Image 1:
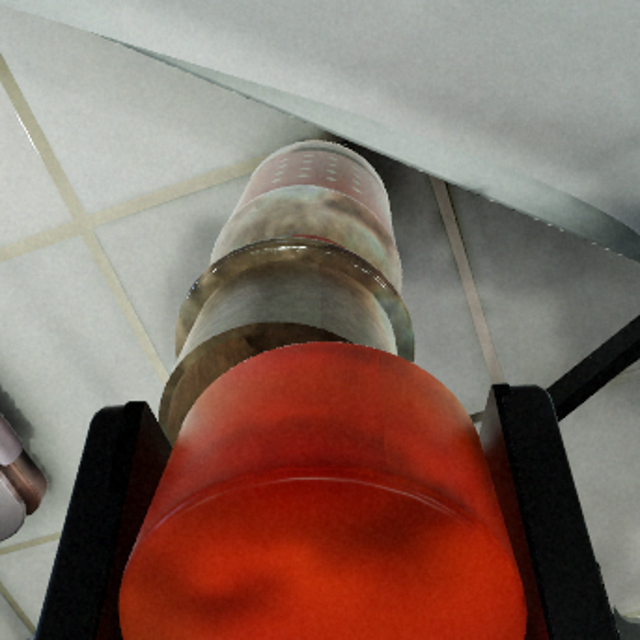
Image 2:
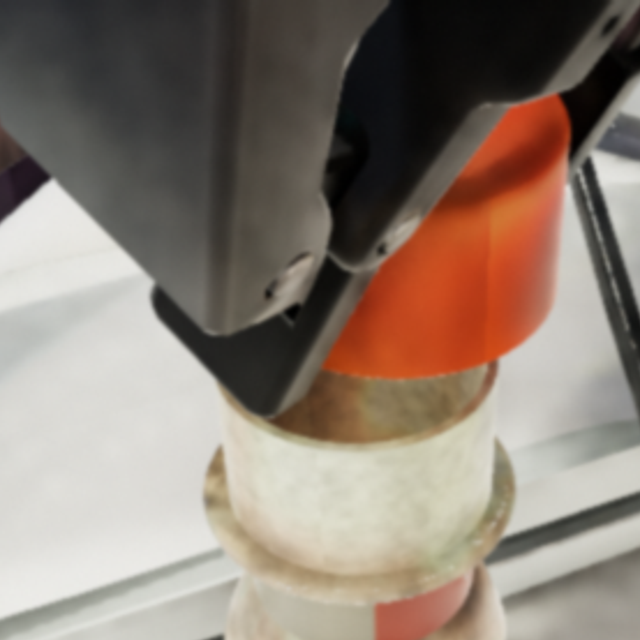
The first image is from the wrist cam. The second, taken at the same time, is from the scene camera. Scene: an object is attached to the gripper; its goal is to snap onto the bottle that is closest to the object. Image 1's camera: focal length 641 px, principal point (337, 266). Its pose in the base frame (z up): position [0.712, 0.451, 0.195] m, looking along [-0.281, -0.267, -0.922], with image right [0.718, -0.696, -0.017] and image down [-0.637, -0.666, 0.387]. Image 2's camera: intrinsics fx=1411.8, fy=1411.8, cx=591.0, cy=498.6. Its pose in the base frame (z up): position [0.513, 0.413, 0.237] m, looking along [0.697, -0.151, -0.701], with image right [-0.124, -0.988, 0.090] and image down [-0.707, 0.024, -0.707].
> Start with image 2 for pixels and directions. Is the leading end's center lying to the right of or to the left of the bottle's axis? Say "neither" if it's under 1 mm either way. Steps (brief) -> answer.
Leading end at (396, 277), bottle at (357, 355)
Gap along the axis ≈ 9.1 mm
Pushed straight on, it lands at (397, 331)
Its miss has a component of 40.1 px to the right
Scale that way ≈ 7.45 px/mm
Offset = 40.1 / 7.45 = 5.4 mm
So: right
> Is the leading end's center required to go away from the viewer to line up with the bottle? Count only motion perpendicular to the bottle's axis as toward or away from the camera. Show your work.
Image 2: leading end at (396, 277), bottle at (357, 355)
Image 1: leading end at (329, 475), bottle at (282, 431)
Let g be the gap along the axis, d the offset away from image 2's camera, and s the offset to the right in image 2
s ≈ 5.4 mm
In image 2 it looks 10.3 mm out along the axis: 0.77 g + 0.63 d - 0.01 s = 10.3
In image 1 it looks 4.9 mm out along the axis: 0.61 g - 0.63 d + 0.48 s = 4.9
Solving: g = 9.2 mm, d = 5.2 mm
So: no
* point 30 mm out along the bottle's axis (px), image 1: (255, 603)
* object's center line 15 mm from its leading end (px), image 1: (324, 561)
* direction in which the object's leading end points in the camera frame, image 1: [0.02, -0.38, 0.92]
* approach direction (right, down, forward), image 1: [0.02, -0.39, 0.92]
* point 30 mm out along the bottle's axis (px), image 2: (351, 159)
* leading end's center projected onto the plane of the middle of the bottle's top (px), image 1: (330, 434)
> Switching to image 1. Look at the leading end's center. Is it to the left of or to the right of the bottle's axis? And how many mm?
7.4 mm right
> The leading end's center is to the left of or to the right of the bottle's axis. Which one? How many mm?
7.4 mm right
